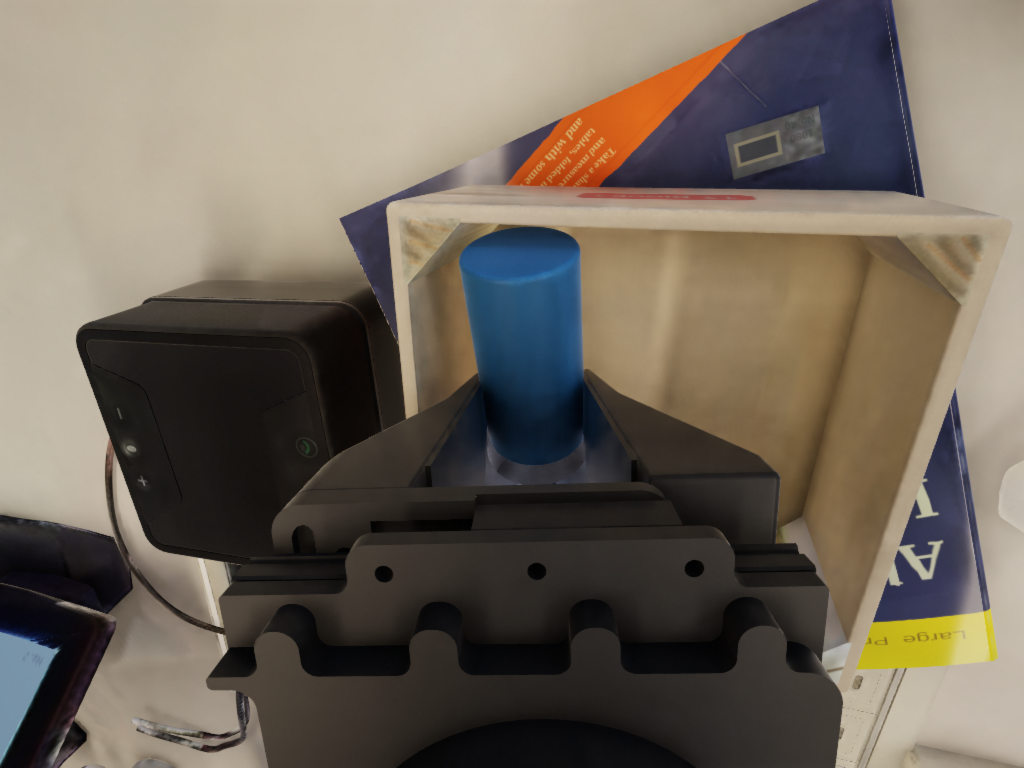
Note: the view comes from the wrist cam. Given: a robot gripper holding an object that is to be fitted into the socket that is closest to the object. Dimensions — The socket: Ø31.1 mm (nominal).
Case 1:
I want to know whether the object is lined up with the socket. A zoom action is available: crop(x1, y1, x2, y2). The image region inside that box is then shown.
crop(280, 150, 710, 580)
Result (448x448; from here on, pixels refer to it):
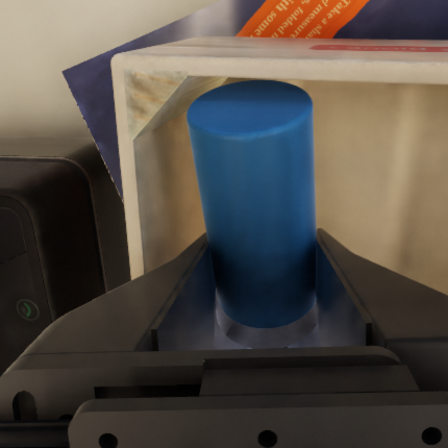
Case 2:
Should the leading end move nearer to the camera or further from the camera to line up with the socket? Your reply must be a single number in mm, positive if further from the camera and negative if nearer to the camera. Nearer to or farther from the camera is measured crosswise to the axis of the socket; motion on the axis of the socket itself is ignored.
-3.1
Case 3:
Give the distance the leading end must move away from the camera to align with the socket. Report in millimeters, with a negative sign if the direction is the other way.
-3.1
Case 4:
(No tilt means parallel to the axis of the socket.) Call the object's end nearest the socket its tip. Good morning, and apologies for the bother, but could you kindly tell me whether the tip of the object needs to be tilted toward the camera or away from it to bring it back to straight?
Away
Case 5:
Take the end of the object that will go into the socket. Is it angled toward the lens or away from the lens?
Toward the lens
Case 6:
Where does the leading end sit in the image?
(267, 293)
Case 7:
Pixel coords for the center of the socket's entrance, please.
(268, 307)
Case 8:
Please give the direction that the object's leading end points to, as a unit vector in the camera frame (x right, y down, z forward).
[0.10, 0.78, 0.62]
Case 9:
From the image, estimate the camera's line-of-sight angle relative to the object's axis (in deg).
47
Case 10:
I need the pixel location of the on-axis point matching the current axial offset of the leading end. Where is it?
(267, 301)
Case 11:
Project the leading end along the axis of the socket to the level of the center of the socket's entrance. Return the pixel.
(268, 299)
